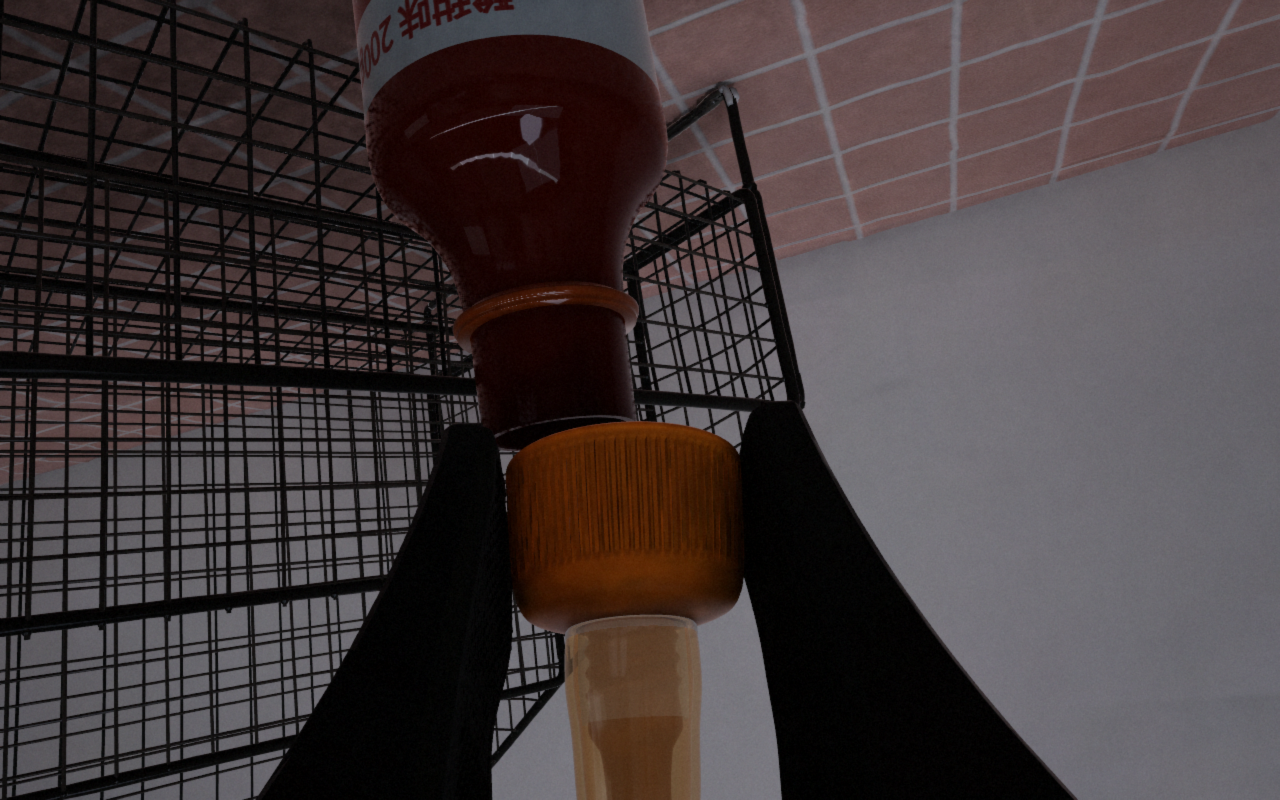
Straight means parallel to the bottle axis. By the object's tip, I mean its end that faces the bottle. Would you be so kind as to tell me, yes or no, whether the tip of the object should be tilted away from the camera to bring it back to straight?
No
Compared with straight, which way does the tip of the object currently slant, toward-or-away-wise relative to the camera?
Away from the camera
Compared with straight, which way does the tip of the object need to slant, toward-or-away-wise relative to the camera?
Toward the camera
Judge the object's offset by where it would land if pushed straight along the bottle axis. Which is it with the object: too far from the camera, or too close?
Too close to the camera, 14.2 mm.
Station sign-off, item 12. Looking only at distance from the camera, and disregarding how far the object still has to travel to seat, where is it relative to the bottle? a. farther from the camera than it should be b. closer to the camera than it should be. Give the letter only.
b
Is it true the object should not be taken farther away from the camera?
No
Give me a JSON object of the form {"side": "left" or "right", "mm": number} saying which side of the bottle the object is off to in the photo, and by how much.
{"side": "right", "mm": 8.4}
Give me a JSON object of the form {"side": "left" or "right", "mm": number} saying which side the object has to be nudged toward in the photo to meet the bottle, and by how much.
{"side": "left", "mm": 8.4}
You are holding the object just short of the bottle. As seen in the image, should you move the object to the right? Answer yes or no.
No
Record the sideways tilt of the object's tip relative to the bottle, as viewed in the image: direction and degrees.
Right, 5°
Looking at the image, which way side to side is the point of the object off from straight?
Right
